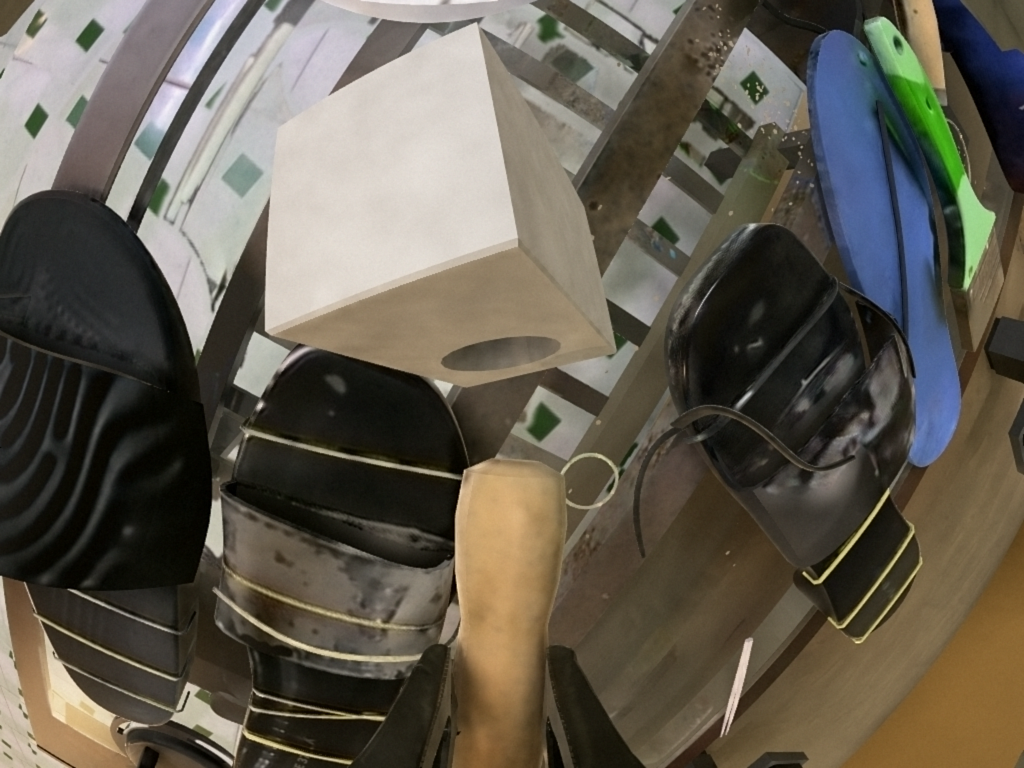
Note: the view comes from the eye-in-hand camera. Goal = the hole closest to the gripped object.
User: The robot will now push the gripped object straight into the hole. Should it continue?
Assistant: Not yet. Swing the gripped object's rear end 12 degrees to the right and 5 degrees nearer to the camera, pivoting on its leading end. Move the gripped object 3.9 mm nearer to the camera. Then guide it straight in.
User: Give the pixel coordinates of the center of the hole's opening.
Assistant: (501, 355)
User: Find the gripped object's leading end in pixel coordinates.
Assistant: (515, 460)
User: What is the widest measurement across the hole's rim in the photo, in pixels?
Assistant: 122
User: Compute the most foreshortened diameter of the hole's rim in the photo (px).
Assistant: 30
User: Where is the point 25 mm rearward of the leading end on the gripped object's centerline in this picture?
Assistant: (507, 581)
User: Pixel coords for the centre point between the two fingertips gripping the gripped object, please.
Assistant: (498, 664)
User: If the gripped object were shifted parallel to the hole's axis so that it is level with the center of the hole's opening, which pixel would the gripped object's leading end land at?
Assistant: (500, 360)
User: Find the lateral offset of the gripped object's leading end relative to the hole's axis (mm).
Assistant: 3.9
